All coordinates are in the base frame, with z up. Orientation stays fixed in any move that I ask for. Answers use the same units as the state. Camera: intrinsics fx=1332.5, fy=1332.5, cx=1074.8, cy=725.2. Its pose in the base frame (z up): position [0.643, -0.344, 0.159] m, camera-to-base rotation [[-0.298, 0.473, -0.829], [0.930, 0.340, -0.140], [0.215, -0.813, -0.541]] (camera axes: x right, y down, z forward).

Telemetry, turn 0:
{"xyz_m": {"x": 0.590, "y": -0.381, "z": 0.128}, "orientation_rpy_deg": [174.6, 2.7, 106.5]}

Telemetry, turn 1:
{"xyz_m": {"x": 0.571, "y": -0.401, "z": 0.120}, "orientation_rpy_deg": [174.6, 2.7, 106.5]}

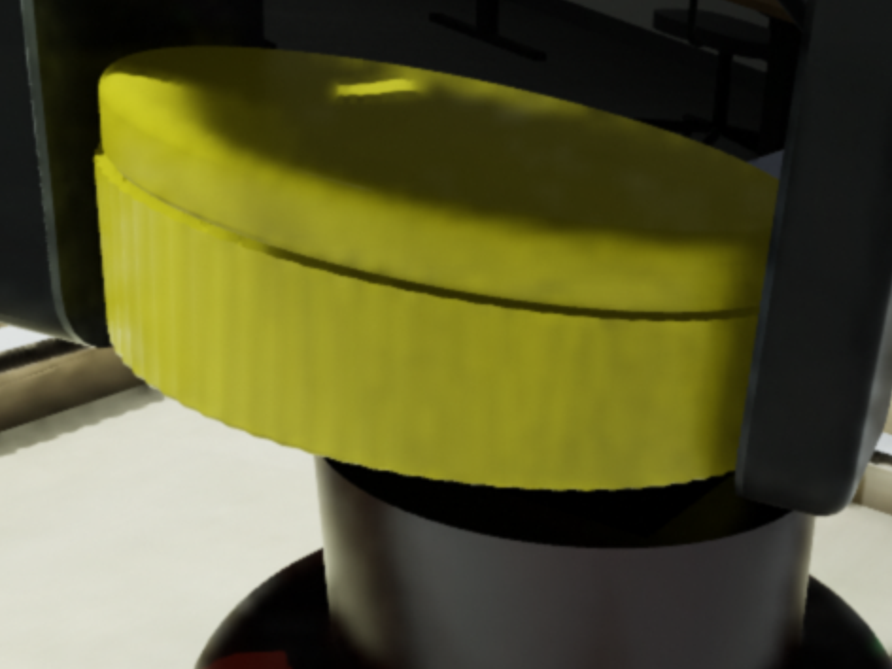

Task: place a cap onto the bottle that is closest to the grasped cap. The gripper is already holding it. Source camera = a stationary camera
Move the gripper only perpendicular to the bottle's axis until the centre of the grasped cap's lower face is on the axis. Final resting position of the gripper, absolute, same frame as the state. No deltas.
{"x": 0.569, "y": -0.395, "z": 0.120}
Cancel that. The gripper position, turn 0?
{"x": 0.590, "y": -0.381, "z": 0.128}
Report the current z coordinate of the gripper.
0.120 m
